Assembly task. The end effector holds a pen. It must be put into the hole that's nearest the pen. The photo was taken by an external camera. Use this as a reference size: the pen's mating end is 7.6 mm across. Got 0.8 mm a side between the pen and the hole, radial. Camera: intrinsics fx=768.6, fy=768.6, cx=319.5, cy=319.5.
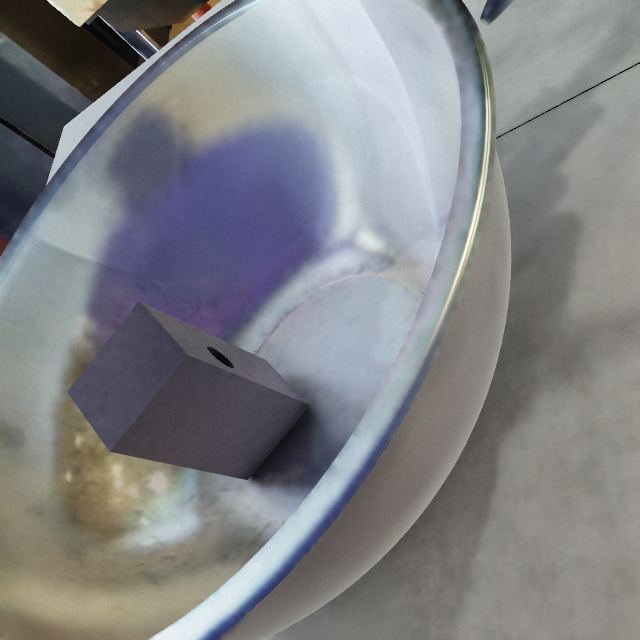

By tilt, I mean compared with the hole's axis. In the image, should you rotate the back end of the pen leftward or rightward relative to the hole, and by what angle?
Rightward, 4°
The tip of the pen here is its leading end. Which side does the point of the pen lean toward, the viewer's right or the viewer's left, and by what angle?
The viewer's right, 4°
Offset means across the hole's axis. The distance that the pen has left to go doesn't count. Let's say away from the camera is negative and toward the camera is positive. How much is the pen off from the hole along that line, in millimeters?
+4 mm
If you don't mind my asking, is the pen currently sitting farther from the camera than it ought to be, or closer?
closer
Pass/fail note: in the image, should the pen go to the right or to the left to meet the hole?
To the right
